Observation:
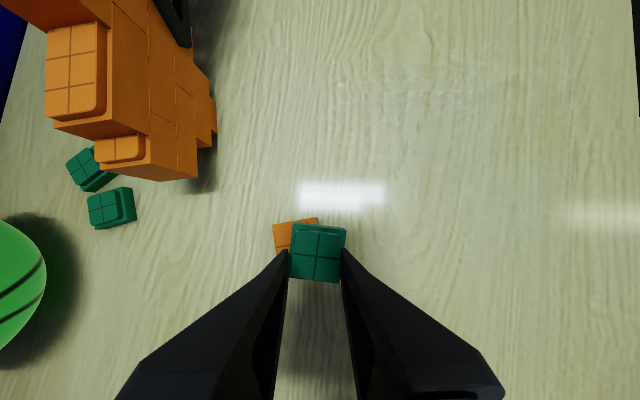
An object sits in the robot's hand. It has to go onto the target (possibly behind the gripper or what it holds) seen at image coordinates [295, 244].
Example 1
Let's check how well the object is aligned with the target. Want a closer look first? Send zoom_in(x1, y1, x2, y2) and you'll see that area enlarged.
zoom_in(240, 180, 380, 320)
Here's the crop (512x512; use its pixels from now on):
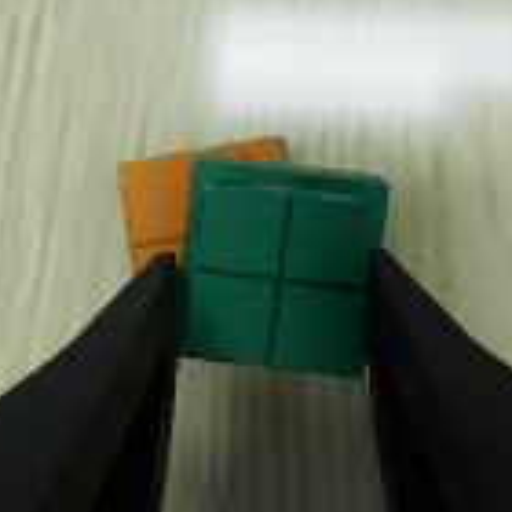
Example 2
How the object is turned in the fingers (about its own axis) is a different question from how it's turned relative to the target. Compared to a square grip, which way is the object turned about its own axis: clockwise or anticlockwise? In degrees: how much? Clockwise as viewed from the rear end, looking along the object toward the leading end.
8.3° clockwise
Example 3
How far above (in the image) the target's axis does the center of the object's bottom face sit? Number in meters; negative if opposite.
-0.0020
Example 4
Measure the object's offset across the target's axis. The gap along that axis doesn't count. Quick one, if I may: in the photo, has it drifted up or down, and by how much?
Down, 2.0 mm
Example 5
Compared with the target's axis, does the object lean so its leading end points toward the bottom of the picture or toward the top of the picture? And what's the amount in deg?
6.3° up
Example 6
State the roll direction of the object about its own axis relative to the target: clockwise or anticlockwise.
Clockwise
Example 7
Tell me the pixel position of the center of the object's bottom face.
[278, 254]
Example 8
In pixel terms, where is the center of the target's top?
[201, 234]
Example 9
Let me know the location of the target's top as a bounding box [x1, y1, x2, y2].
[121, 151, 284, 319]
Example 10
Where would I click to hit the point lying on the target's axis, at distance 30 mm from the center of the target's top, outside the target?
[157, 261]
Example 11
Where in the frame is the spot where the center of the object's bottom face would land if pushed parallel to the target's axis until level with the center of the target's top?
[283, 246]
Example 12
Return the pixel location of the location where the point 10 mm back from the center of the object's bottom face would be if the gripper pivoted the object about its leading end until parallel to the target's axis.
[272, 264]
